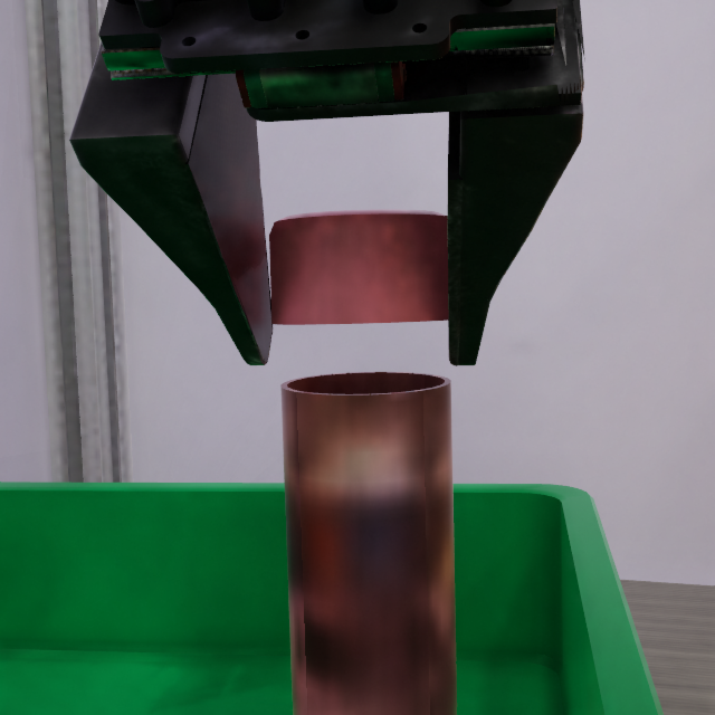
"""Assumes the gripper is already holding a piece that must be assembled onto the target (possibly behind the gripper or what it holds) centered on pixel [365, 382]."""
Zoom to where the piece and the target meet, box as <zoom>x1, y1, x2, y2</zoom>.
<zoom>200, 80, 570, 450</zoom>
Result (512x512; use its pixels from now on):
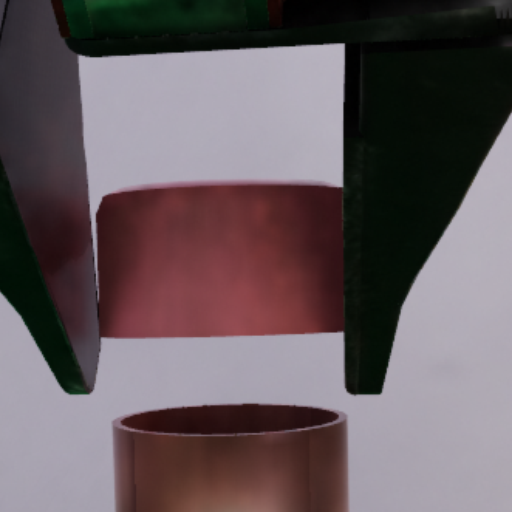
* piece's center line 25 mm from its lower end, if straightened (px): [224, 187]
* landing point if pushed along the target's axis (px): [231, 421]
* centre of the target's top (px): [229, 418]
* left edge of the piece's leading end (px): [99, 337]
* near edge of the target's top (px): [230, 435]
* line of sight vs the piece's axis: 89°
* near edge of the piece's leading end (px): [228, 336]
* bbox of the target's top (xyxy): [111, 403, 347, 435]
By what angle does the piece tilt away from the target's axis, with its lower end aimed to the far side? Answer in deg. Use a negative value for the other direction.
-3
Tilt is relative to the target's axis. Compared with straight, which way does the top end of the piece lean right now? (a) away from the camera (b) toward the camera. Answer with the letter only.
a
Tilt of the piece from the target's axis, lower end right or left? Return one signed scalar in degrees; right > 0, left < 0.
0
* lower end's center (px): [228, 333]
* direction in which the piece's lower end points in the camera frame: [0.03, 1.00, 0.05]
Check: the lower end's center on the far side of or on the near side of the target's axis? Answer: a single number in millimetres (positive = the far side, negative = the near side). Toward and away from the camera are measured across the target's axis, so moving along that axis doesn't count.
-3.5
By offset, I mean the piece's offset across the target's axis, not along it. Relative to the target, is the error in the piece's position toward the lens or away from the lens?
Toward the lens
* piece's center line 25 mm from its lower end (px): [224, 187]
